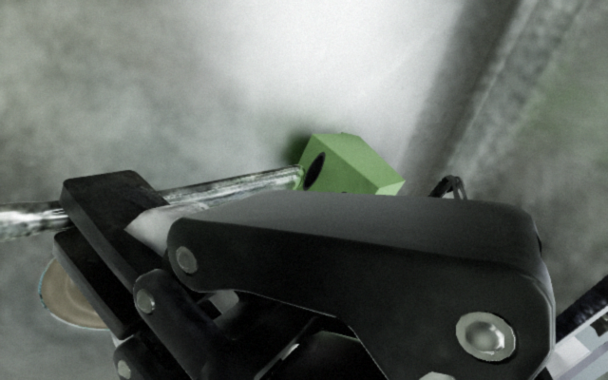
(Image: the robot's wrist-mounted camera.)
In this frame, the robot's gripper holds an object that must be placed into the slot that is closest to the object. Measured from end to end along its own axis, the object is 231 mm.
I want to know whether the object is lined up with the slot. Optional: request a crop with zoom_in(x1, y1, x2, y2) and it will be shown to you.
zoom_in(170, 70, 380, 280)
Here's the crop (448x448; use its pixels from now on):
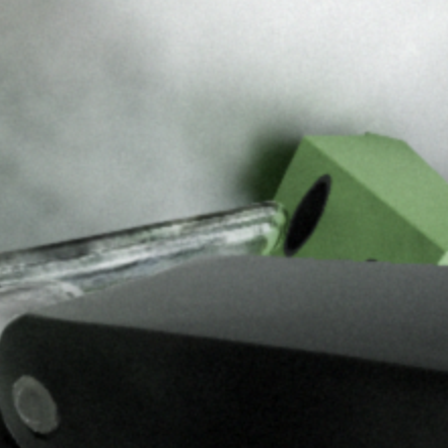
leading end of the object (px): (281, 236)
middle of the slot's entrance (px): (306, 216)
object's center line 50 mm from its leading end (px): (122, 260)
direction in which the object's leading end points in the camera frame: [0.63, -0.12, 0.77]
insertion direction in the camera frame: [0.63, -0.14, 0.76]
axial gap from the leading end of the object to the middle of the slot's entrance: 0.016 m
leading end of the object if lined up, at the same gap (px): (267, 223)
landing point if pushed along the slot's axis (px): (320, 229)
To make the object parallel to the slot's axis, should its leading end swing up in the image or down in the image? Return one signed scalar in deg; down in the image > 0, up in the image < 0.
-1
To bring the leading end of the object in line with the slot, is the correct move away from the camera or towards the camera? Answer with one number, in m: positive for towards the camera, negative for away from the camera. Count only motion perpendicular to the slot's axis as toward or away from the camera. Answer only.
-0.004
